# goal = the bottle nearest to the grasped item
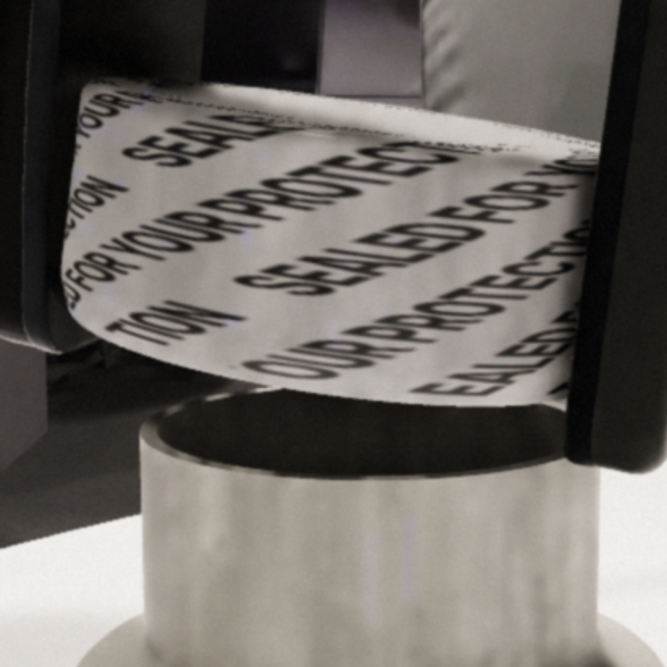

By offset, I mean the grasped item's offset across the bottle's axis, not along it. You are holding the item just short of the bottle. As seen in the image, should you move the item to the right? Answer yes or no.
Yes

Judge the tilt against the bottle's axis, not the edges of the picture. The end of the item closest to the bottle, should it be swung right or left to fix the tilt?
It should be swung right.

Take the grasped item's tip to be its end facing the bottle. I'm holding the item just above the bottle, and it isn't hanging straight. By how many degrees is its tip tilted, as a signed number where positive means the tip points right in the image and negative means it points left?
-8°

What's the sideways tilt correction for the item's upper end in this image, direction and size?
Left, 8°
